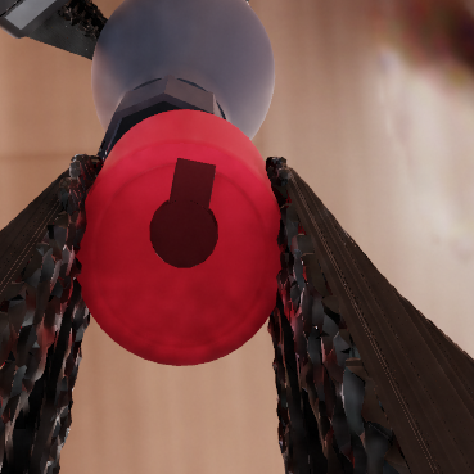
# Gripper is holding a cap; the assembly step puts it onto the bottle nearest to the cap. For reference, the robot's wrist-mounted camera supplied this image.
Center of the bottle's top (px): (163, 165)
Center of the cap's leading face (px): (184, 198)
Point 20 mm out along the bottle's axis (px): (151, 219)
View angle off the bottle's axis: 22 deg
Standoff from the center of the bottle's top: 2.8 mm
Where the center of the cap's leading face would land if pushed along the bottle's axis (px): (185, 191)
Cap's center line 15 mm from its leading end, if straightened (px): (180, 244)

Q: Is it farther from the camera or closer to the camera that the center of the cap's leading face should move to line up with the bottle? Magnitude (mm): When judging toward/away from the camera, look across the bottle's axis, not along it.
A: Closer, 4.1 mm

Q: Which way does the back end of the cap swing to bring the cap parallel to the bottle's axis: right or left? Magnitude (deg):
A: 0 deg

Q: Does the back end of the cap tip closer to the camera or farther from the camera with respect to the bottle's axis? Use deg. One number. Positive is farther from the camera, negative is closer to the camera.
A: -2

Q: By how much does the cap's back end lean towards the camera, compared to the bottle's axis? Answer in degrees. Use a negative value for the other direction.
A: 2
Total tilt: 2 deg
